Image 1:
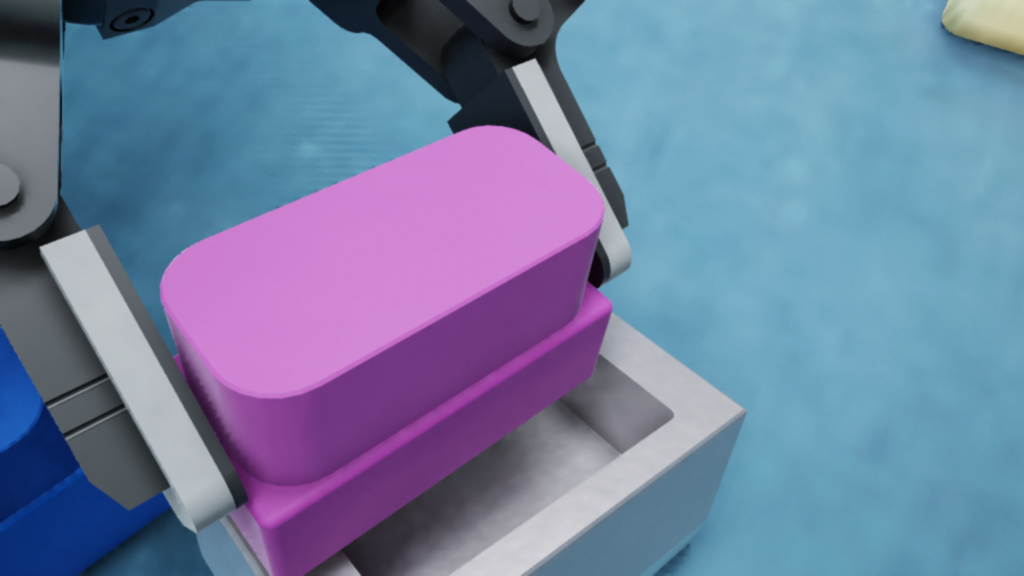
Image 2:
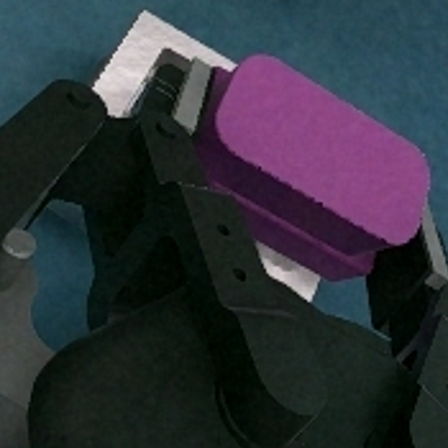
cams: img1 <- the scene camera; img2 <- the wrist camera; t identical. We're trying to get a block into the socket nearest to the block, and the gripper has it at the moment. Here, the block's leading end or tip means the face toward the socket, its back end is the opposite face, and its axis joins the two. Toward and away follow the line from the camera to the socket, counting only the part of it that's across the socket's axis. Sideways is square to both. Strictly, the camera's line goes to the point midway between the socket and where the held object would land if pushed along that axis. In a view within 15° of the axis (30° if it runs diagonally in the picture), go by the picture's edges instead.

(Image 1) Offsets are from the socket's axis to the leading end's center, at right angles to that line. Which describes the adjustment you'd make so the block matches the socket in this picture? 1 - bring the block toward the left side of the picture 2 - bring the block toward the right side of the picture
2
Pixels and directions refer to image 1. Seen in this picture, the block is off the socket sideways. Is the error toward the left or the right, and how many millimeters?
Toward the left, 15.8 mm
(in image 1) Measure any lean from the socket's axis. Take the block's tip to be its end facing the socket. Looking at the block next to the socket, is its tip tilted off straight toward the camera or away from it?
Its tip is tilted off away from the camera.
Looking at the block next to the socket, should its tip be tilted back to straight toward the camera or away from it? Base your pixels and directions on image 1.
Its tip should be tilted back toward the camera.
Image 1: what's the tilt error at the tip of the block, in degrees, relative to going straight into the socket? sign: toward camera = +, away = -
-9°
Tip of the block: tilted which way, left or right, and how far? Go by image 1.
2° to the left
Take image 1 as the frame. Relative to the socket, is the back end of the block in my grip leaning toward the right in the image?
Yes
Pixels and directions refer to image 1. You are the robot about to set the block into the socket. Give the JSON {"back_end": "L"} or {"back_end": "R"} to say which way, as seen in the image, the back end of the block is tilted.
{"back_end": "R"}
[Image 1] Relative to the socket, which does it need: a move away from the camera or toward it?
away
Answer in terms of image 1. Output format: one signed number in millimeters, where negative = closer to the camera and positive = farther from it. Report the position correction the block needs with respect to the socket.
0.8
